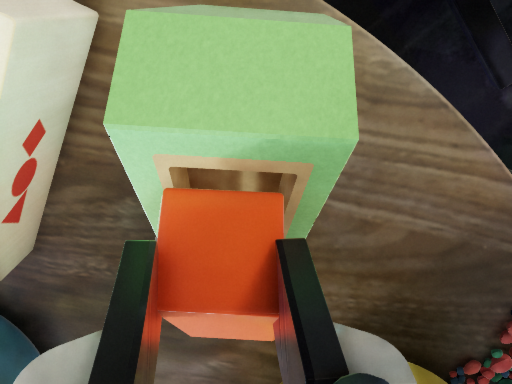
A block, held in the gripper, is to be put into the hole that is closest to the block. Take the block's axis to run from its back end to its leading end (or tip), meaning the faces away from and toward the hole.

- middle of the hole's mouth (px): [232, 215]
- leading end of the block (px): [231, 228]
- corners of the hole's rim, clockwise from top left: [167, 166], [298, 173], [273, 247], [188, 243]
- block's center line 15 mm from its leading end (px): [227, 278]
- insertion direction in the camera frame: [0.03, -0.91, 0.40]
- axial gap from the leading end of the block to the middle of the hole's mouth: 3 mm
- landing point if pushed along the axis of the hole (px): [231, 219]
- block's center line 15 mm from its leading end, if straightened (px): [228, 278]
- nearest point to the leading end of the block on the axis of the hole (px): [231, 224]

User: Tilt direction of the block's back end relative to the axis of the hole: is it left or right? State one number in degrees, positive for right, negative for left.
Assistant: -1.1

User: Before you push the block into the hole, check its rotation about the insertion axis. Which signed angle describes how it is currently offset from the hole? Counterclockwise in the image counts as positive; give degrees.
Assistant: +4.0°

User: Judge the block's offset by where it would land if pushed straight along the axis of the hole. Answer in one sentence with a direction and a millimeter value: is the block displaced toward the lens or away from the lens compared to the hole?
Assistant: It is displaced 4 mm away from the lens.

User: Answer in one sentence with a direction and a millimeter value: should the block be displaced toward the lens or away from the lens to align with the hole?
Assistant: It should be displaced 4 mm toward the lens.
